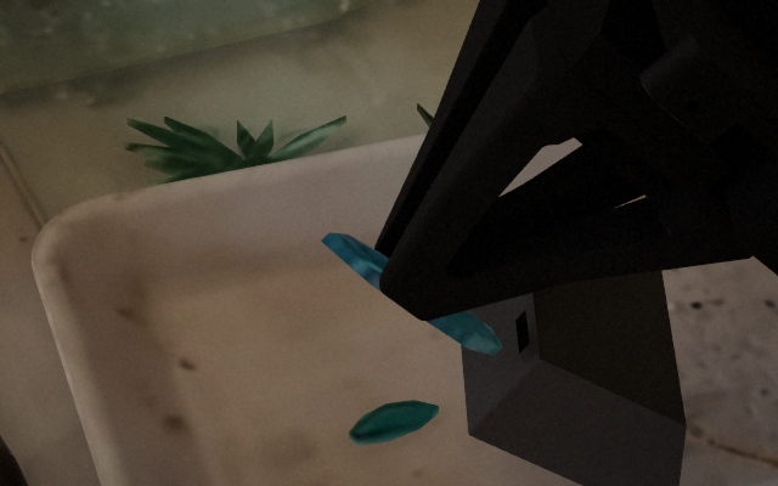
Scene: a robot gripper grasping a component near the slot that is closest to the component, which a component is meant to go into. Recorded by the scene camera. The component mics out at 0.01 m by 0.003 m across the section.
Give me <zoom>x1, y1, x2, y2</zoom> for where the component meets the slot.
<zoom>370, 270, 550, 450</zoom>
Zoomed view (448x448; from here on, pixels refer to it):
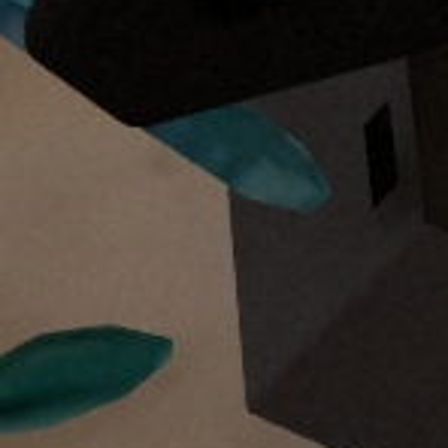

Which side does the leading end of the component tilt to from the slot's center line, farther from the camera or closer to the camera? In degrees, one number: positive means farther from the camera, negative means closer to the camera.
+5

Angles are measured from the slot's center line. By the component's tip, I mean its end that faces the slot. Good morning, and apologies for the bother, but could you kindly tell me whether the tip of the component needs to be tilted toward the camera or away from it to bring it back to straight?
Toward

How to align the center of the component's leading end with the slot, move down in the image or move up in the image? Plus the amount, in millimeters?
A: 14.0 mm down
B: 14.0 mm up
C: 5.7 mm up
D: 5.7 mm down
C

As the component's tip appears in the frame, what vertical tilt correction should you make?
Tip tilted up

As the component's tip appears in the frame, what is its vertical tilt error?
Tip tilted down

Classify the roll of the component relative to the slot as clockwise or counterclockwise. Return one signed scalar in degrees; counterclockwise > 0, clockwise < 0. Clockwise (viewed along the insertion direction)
+5

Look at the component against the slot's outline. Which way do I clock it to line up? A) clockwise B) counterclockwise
A

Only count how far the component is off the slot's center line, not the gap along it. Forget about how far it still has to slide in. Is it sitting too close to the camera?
Yes

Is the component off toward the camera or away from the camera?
toward the camera

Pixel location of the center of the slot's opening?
[380, 154]

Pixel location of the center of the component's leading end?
[320, 197]

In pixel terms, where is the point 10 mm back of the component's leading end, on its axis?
[238, 143]

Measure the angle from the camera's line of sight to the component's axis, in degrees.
59°

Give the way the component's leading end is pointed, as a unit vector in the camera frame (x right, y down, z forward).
[0.73, 0.49, 0.47]

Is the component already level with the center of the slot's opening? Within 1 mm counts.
No

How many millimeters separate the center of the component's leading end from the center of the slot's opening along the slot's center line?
6.3 mm

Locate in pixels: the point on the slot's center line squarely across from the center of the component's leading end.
[323, 127]

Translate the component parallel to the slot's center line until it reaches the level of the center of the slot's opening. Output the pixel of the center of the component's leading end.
[378, 223]
